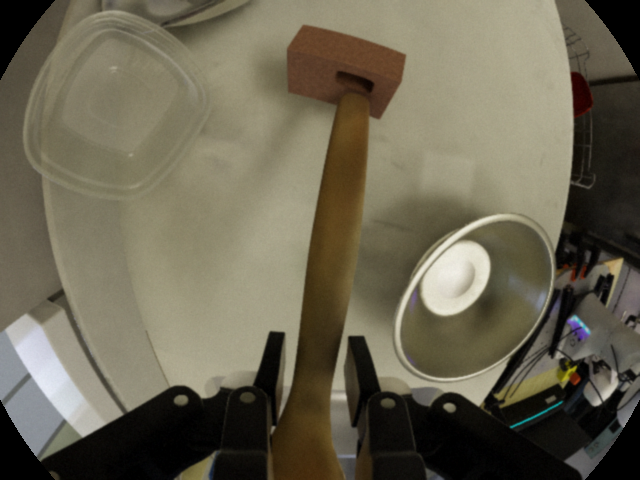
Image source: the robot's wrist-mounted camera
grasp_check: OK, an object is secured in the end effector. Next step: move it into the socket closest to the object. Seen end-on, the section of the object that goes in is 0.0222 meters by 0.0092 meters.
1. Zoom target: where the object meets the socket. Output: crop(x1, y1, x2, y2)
crop(280, 30, 460, 210)
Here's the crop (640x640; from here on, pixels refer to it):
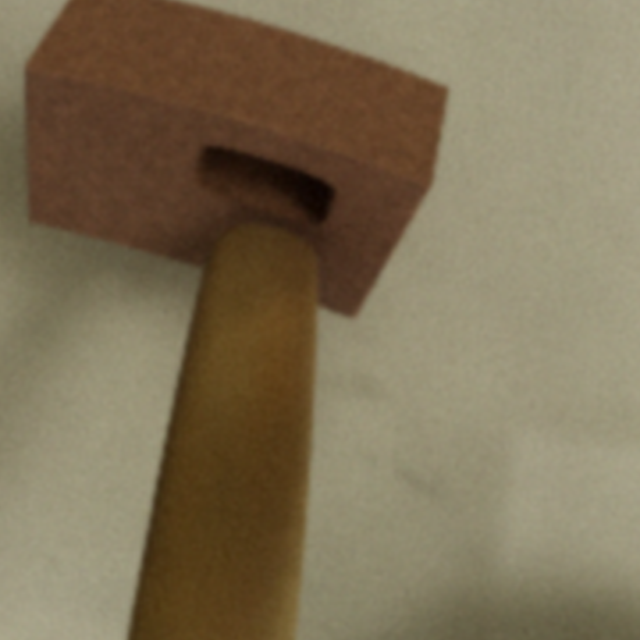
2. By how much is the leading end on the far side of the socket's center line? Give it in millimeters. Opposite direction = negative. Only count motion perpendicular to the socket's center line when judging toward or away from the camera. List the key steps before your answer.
Leading end at (264, 242), socket at (262, 184)
Gap along the axis ≈ 3.6 mm
Pushed straight in, it lands at (268, 229)
Its miss has a component of 41.6 px farther from the camera
Scale that way ≈ 3.37 px/mm
Offset = 41.6 / 3.37 = 12.3 mm
Answer: 12.3
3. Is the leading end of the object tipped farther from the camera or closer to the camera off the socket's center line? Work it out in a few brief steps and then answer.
If it were straight, the object would be seen about 49° from end-on
It's seen about 41° from end-on
Its back end leans 49 - 41 = 8° closer to the camera, so its leading end points farther from the camera
Answer: Farther
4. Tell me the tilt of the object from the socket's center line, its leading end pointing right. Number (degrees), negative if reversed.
-7
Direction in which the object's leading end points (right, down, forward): [0.16, -0.95, 0.27]
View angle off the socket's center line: 45°
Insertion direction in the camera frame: [0.29, -0.95, 0.13]
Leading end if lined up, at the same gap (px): (258, 196)
